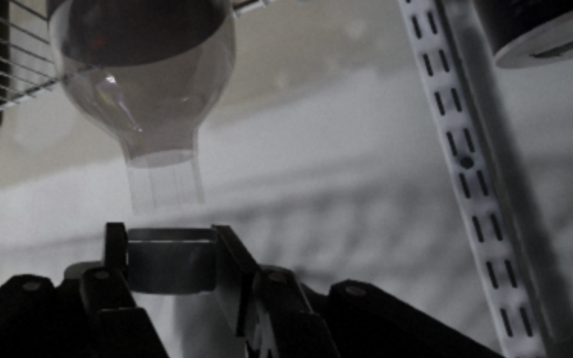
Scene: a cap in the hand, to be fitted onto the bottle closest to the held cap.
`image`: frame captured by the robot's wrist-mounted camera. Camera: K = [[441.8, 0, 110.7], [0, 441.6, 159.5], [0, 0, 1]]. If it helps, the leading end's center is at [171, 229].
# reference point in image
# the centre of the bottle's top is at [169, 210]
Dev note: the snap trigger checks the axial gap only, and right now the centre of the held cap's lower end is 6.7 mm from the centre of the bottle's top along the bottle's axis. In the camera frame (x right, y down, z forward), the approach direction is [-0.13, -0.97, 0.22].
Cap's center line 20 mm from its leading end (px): [172, 289]
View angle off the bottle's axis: 85°
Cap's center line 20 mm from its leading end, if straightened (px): [180, 288]
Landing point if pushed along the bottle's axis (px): [168, 210]
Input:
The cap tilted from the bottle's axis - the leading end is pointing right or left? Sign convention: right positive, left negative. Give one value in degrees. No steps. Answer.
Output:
8
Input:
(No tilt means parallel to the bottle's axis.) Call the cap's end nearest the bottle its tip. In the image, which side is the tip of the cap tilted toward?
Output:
Right
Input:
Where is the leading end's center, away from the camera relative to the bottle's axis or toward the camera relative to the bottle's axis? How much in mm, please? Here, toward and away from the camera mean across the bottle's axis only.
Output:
Hard to tell from this view: somewhere between 12.0 mm toward and 13.0 mm away. A closer look or another angle would help.
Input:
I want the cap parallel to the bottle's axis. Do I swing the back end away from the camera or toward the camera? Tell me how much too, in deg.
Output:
0°
